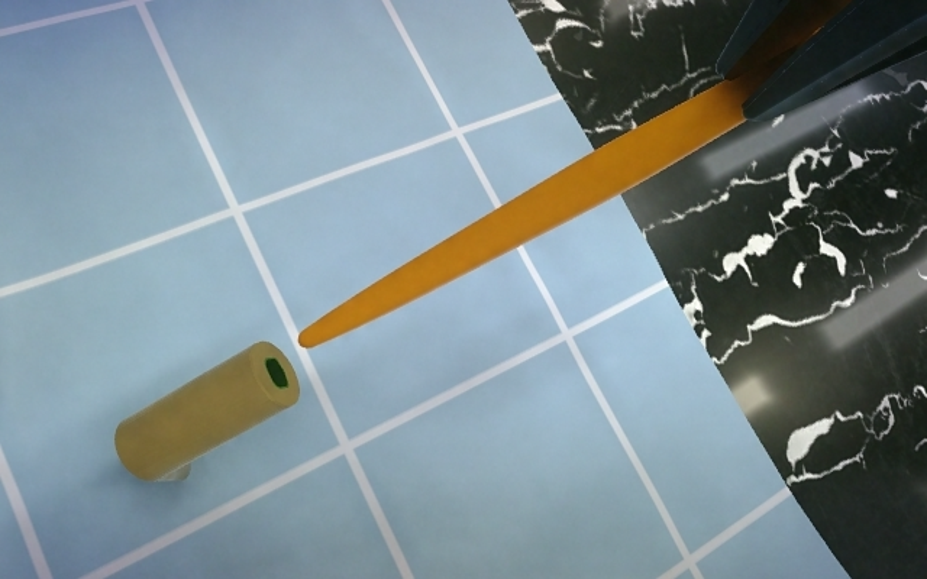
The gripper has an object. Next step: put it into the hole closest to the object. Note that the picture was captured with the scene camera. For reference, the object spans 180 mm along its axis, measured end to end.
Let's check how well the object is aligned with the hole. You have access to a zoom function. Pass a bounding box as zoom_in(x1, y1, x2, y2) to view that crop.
zoom_in(160, 200, 400, 440)
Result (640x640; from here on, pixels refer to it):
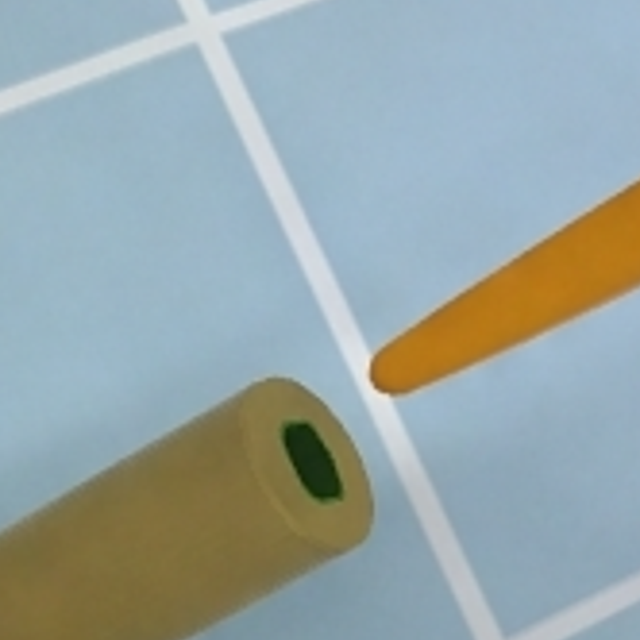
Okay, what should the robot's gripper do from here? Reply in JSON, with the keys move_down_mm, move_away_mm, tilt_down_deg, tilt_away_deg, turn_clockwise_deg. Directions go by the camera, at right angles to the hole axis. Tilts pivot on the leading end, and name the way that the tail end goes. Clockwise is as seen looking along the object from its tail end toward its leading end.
{"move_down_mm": 3.1, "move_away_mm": 1.5, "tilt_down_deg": -1, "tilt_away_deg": -1, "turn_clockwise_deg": 0}
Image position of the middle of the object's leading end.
(373, 383)
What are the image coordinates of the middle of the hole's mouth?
(313, 461)
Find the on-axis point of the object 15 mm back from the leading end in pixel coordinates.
(528, 296)
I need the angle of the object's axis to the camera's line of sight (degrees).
66
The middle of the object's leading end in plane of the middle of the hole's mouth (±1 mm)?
no
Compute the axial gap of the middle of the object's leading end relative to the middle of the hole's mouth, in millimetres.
9
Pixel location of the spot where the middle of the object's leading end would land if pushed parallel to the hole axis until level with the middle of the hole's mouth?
(285, 432)
